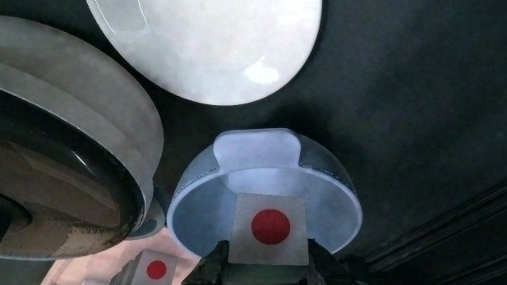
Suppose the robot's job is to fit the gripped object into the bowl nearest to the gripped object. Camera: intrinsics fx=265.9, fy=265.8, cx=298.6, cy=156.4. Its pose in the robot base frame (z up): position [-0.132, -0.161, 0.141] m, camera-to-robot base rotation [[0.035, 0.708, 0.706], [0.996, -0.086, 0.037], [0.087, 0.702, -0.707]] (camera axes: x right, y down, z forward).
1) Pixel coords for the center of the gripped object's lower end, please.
(269, 206)

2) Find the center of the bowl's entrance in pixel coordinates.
(269, 231)

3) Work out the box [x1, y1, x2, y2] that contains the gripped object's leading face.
[235, 192, 304, 218]

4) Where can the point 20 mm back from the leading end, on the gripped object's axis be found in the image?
(268, 240)

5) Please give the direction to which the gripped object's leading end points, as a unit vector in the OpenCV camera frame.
[-0.06, -0.72, 0.70]

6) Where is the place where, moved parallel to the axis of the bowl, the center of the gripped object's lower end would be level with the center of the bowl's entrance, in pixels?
(269, 204)

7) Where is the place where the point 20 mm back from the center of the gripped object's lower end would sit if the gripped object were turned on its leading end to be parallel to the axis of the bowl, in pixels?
(269, 240)

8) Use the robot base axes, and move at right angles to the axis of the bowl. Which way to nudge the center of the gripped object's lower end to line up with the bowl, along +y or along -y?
-y

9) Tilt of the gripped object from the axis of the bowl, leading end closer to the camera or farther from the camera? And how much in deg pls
1.1° closer

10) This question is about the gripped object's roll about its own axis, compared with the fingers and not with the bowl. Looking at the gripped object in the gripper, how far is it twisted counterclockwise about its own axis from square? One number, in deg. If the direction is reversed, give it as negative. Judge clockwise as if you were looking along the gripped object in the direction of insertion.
-5.1

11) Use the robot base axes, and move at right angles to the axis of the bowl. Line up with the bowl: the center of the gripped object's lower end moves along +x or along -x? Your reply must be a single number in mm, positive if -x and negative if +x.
-28.3

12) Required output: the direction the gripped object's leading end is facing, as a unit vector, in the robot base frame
[-0.02, 0.03, -1.00]

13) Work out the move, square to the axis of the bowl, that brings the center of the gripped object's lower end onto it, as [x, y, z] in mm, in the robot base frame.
[28.3, -3.1, 0.0]

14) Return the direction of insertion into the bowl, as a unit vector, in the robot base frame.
[0.00, 0.00, -1.00]

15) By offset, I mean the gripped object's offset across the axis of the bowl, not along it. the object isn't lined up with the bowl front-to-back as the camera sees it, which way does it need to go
back, away from the camera
